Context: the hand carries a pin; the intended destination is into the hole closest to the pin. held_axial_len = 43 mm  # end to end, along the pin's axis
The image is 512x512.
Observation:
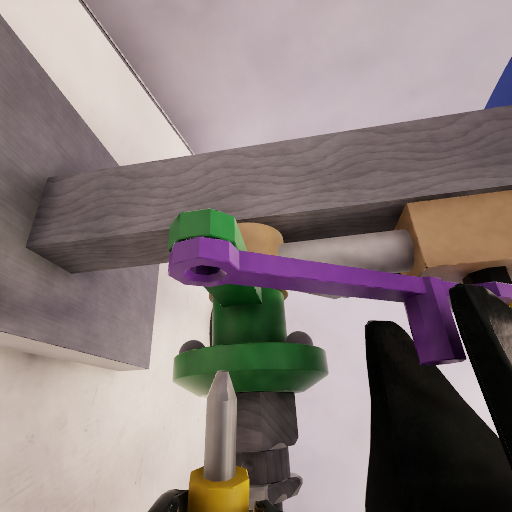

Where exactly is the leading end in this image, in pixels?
(222, 370)
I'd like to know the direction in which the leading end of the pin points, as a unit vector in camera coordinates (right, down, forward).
[0.01, -0.97, 0.25]
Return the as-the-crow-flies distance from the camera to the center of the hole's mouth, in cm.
8.3 cm
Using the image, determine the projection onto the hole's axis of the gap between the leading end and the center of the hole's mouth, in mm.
24 mm
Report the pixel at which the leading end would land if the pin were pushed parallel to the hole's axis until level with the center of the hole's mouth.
(223, 280)
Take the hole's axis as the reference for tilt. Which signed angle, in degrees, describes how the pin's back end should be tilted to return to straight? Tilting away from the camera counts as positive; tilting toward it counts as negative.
-12°
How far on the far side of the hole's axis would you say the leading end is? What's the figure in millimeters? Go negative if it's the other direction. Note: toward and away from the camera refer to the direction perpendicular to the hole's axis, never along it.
4
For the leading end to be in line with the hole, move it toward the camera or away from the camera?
toward
